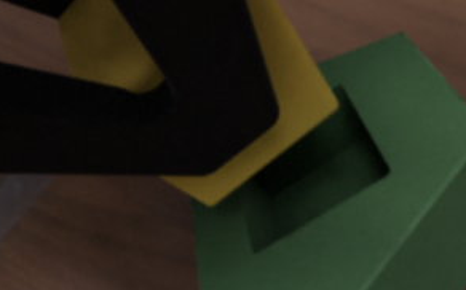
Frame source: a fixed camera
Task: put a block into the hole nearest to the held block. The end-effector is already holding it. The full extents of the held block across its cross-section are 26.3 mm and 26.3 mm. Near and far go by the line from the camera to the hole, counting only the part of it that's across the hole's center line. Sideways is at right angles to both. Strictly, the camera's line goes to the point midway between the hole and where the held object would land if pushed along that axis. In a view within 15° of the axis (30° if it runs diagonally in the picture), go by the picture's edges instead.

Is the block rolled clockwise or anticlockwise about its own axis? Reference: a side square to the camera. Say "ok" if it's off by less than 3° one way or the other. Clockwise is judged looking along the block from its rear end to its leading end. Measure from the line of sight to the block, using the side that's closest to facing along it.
clockwise
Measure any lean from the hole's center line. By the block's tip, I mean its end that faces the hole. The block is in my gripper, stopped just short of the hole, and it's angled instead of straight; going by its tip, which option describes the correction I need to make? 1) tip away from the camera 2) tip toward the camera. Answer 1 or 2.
2
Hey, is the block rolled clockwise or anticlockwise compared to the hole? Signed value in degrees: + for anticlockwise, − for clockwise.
6
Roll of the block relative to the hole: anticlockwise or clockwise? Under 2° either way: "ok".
anticlockwise
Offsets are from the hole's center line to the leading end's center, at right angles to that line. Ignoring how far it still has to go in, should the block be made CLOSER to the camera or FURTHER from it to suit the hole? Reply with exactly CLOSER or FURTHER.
CLOSER
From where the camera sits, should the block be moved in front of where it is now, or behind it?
in front
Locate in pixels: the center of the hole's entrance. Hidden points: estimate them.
[298, 166]
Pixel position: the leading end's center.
[244, 111]
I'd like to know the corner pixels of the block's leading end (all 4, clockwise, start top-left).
[170, 114], [274, 18], [343, 108], [211, 210]
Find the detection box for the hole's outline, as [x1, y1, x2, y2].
[233, 82, 391, 255]
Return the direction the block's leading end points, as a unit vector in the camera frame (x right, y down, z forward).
[0.53, 0.27, 0.80]
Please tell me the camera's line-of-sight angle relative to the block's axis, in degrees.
47
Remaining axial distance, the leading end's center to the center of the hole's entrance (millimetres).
14.2 mm
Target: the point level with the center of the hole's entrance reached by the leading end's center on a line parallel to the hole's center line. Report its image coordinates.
[287, 158]
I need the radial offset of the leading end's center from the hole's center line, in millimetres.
4.1
